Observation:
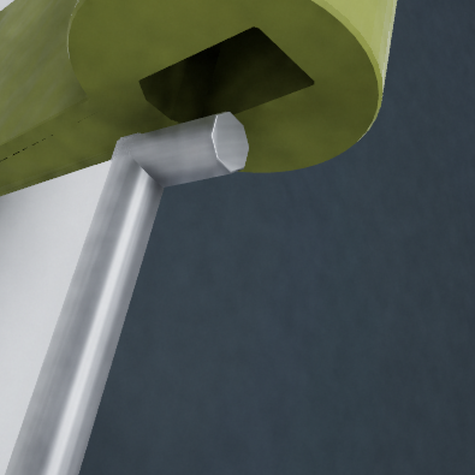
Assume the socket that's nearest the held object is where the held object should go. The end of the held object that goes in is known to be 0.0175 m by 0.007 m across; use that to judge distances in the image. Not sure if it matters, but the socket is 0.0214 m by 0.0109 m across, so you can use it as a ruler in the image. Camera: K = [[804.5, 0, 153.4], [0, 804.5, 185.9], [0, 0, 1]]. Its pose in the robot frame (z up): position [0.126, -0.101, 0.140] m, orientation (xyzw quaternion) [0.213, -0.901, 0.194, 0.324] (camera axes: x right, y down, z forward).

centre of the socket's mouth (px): [217, 84]
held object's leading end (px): [181, 132]
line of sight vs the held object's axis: 56.5°
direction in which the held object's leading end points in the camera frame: [0.26, -0.83, 0.49]
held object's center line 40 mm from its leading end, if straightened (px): [84, 453]
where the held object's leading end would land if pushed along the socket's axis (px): [189, 104]
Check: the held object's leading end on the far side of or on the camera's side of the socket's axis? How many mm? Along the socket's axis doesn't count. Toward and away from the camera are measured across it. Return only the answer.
far side, 6 mm
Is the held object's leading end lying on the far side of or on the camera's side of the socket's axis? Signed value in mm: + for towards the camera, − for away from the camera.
-6
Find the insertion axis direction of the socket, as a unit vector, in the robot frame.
[0.00, -1.00, 0.00]
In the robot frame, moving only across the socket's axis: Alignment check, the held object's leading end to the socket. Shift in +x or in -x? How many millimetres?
+x, 1 mm
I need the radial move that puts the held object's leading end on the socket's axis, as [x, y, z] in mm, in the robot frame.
[1.2, 0.0, 6.0]
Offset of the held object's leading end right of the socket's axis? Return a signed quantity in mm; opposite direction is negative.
-3
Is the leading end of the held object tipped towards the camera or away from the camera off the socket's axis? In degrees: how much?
0.0°
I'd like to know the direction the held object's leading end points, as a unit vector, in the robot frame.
[0.00, -1.00, 0.00]
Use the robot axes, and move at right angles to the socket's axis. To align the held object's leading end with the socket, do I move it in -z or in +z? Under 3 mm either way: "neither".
+z
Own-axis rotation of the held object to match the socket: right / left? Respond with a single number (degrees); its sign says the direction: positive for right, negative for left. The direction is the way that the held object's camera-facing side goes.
-6.5
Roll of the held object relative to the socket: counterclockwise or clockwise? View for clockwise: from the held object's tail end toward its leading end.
clockwise
